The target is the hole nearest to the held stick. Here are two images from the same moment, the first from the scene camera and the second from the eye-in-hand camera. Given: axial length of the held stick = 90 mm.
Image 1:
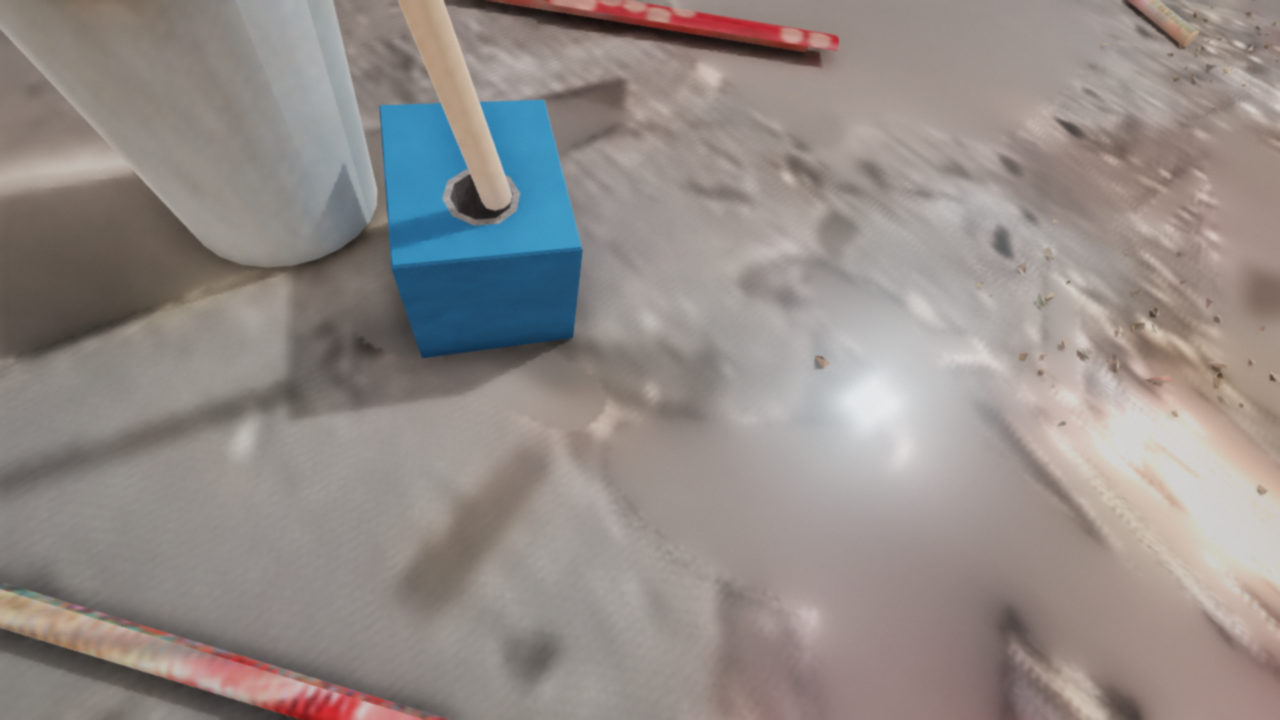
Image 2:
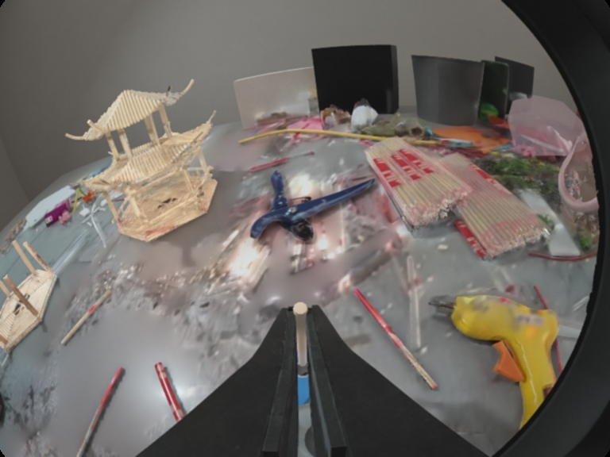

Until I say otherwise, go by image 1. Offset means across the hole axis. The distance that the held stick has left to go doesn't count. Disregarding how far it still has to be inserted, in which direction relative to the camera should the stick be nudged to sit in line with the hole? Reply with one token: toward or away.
away
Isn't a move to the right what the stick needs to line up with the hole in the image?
No
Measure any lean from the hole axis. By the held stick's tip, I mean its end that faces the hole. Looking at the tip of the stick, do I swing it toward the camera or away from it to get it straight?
Away
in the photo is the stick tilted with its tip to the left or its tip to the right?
right
